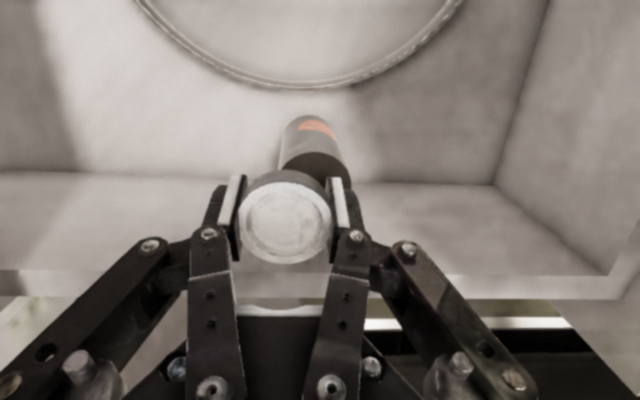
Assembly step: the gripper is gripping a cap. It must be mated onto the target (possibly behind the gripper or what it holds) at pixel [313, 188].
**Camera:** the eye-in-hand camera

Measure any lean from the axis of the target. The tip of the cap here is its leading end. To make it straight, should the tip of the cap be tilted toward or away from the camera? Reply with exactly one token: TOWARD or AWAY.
AWAY
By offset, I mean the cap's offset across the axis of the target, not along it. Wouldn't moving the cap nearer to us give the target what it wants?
No
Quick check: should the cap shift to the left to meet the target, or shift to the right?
It should shift to the right.
